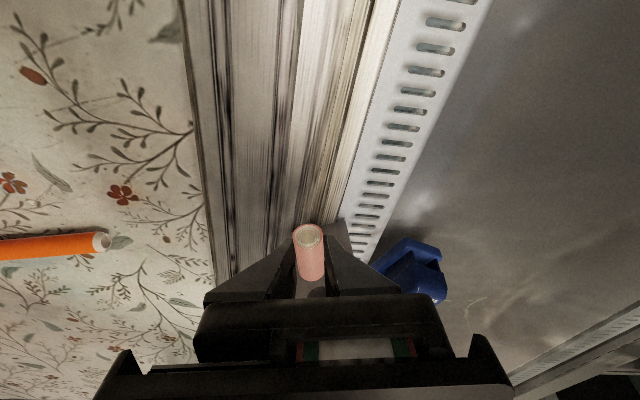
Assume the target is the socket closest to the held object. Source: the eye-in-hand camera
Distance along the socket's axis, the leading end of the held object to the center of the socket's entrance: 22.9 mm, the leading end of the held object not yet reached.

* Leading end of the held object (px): [311, 269]
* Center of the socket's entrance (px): [320, 299]
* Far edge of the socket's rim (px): [316, 287]
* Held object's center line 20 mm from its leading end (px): [309, 251]
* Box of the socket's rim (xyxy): [306, 286, 334, 313]
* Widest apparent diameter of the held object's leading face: 26 px
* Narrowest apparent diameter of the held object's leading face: 24 px
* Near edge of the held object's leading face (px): [316, 280]
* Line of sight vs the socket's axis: 28°
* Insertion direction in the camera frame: [0.18, 0.67, 0.72]
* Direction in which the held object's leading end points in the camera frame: [0.04, 0.63, 0.78]
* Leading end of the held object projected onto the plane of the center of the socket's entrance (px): [319, 288]
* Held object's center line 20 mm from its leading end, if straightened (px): [304, 249]
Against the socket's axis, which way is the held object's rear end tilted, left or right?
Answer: Right
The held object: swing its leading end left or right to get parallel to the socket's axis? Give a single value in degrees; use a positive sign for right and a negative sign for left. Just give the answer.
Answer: 6
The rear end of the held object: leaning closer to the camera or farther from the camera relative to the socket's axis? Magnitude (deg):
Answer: 7° closer
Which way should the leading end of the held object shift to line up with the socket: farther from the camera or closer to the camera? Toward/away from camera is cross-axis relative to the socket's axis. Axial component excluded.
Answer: Closer
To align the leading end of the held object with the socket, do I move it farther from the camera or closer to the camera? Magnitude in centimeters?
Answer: 0.7 cm closer
